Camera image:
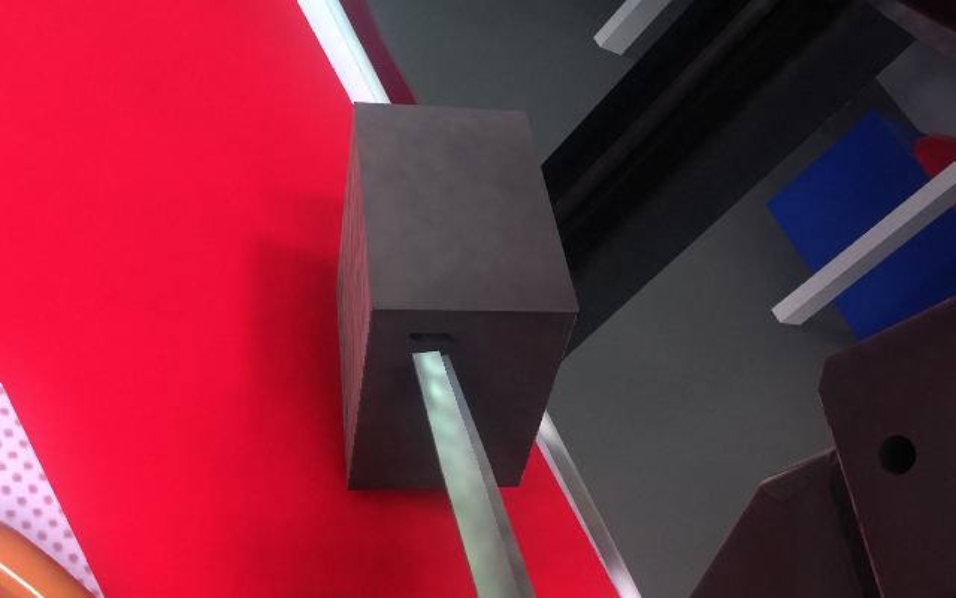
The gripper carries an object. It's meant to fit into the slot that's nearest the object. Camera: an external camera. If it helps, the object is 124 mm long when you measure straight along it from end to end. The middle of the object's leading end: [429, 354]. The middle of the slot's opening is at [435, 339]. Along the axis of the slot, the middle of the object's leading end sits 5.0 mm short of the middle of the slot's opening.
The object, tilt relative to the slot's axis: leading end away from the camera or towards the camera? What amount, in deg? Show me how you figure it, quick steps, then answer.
If it were straight, the object would be seen about 50° from end-on
It's seen about 55° from end-on
Its back end leans 55 - 50 = 5° away from the camera, so its leading end points towards the camera
Answer: Towards, 5°

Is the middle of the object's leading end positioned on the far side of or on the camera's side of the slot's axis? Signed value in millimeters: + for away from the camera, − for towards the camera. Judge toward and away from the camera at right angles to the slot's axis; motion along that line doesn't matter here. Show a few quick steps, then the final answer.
Leading end at [429, 354], slot at [435, 339]
Gap along the axis ≈ 5.0 mm
Pushed straight in, it lands at [426, 334]
Its miss has a component of 5.8 px towards the camera
Scale that way ≈ 3.51 px/mm
Offset = 5.8 / 3.51 = 1.7 mm
Answer: -1.7

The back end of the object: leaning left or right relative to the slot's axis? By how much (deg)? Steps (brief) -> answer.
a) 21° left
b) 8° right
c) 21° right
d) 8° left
Leading end at [429, 354]
30 mm back along its center line: [474, 496]
If it were straight, that would be at [448, 493]
The difference has a component of 25.8 px right
At about 6.05 px/mm, that's 25.8 / 6.05 = 4.3 mm
Its back end leans asin(4.3 / 30) = 8° that way, so its leading end points left
Answer: b

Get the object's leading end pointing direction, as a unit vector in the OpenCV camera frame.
[-0.28, -0.75, 0.60]

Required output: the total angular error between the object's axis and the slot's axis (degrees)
10°
